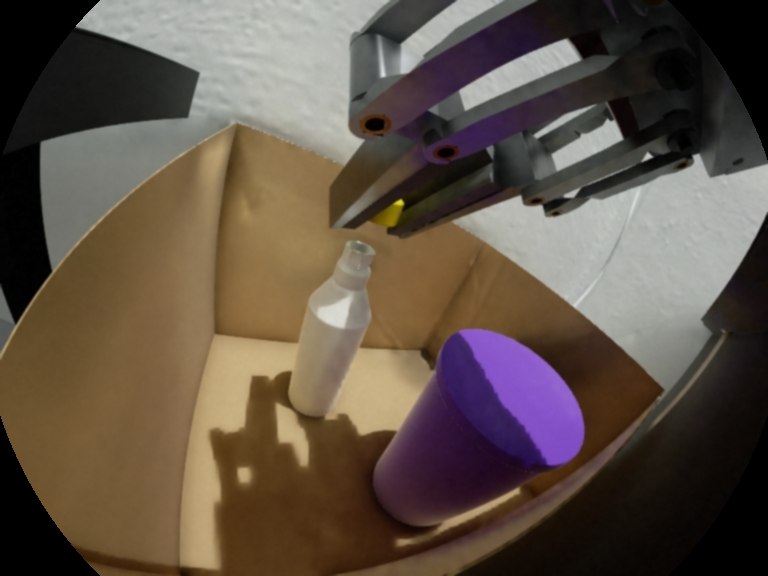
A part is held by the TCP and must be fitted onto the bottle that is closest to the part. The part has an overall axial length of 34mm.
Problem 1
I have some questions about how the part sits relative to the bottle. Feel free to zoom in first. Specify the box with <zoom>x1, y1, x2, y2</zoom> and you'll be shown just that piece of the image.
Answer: <zoom>330, 190, 430, 290</zoom>
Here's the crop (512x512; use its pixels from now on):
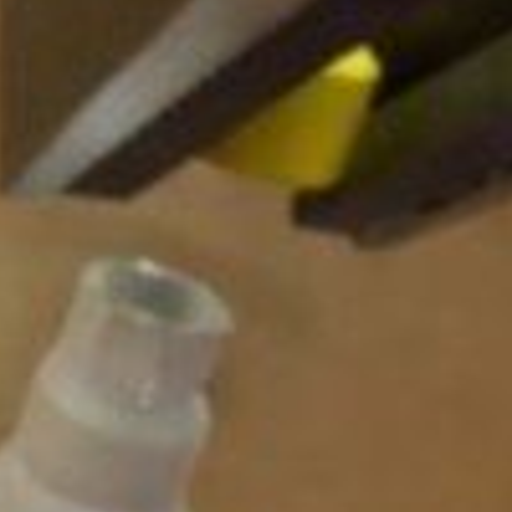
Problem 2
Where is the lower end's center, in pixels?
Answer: (231, 143)
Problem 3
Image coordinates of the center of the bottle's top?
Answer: (158, 294)
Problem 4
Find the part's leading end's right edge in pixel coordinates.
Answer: (336, 182)
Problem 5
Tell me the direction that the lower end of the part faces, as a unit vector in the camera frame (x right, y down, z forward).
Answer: [-0.35, 0.82, 0.46]
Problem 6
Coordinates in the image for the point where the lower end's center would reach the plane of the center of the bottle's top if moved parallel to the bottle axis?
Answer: (169, 315)
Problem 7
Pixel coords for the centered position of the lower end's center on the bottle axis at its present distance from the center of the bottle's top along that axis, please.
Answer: (217, 127)
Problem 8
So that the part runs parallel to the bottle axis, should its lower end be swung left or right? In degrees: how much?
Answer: 0°
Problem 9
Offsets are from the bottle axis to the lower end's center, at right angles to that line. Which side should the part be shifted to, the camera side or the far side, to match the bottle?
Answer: The far side, 4 mm.
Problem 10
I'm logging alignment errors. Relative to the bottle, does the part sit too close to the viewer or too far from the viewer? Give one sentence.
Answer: It sits too close to the viewer.
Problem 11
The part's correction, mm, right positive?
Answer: -2 mm
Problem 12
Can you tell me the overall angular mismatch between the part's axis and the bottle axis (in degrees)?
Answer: 0
